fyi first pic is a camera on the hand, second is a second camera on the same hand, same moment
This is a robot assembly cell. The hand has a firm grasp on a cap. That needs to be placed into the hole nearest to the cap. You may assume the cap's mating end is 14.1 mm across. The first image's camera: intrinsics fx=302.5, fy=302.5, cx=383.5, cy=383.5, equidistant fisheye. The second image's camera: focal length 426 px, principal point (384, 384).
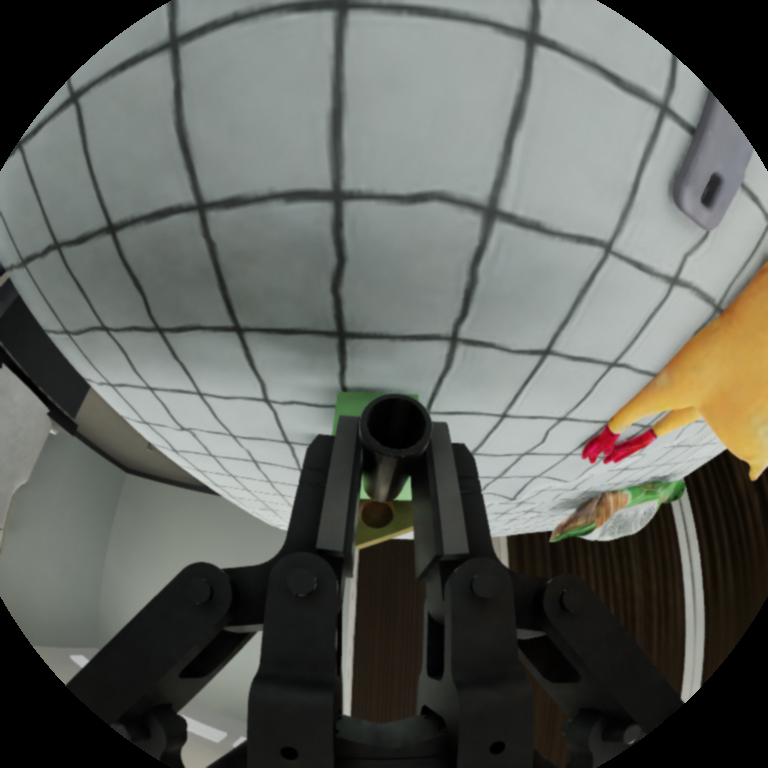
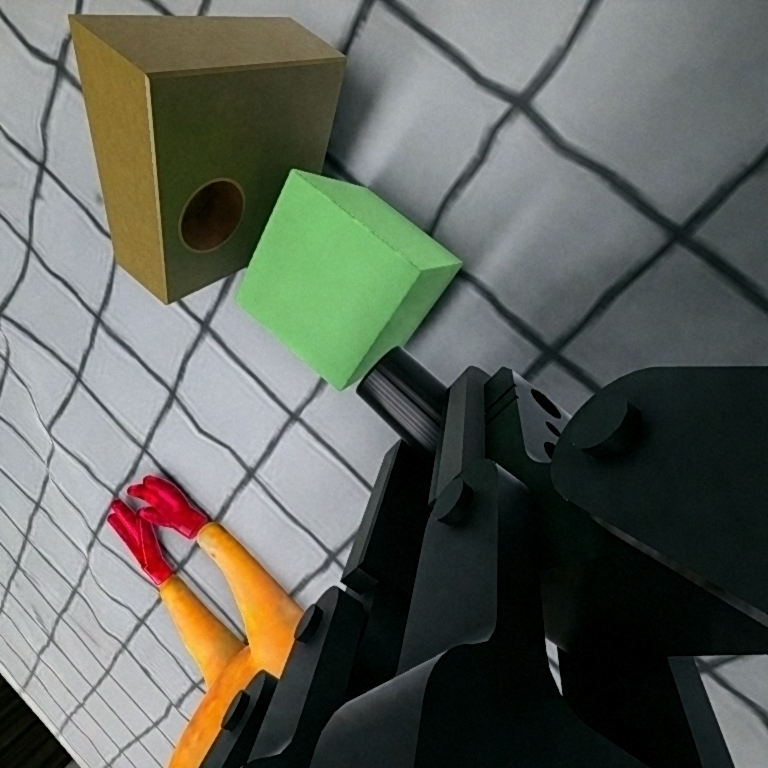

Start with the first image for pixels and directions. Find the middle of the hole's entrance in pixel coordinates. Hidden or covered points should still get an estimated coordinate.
(376, 512)

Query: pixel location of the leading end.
(382, 483)

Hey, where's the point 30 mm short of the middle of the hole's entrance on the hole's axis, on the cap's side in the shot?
(374, 496)

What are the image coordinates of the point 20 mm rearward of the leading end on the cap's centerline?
(387, 462)

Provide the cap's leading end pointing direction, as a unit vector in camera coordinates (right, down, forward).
[-0.07, 0.60, 0.80]

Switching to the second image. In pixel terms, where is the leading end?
(376, 368)

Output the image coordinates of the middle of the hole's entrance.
(213, 217)

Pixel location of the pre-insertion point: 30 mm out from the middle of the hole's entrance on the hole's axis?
(314, 298)

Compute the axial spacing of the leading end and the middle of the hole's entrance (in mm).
49.9

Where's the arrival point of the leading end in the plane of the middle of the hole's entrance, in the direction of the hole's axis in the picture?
(207, 230)

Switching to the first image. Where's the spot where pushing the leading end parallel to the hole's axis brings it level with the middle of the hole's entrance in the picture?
(383, 513)

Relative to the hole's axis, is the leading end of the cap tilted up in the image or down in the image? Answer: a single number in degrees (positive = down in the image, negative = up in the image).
0

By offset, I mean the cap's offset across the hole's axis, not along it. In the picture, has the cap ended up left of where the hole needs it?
No

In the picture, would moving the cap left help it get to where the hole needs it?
Yes

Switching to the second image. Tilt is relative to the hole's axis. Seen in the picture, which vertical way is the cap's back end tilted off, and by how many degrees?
Down, 4°

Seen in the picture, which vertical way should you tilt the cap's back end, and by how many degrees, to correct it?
Up, 4°

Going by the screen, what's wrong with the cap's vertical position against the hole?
It's low

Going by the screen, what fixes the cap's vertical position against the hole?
Bring it higher

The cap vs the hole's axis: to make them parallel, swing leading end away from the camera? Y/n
yes
